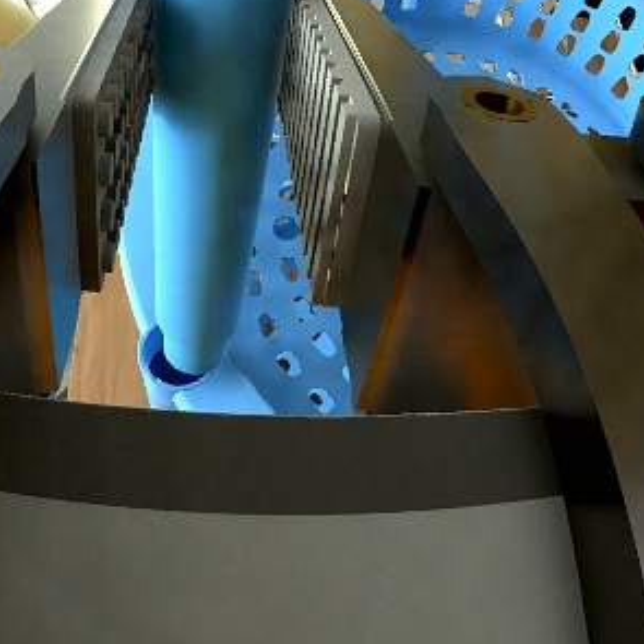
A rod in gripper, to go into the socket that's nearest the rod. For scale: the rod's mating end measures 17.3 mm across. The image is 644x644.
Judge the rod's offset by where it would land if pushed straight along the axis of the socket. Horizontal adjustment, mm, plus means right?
-4.5 mm
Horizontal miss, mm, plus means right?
4.5 mm
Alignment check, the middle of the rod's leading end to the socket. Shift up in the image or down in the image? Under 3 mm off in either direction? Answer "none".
none
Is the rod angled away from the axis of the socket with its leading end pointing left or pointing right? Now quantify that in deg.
1.0° left
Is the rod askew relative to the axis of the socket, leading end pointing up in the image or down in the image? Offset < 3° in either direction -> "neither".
Down
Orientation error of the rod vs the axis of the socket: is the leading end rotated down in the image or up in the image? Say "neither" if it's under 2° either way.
Down
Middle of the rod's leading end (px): [195, 347]
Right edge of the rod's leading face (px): [227, 347]
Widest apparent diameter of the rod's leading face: 64 px
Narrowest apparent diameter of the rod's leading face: 54 px
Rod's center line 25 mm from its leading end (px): [199, 298]
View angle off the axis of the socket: 14.8°
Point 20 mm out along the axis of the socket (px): [178, 331]
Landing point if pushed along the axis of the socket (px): [195, 351]
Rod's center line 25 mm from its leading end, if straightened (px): [198, 320]
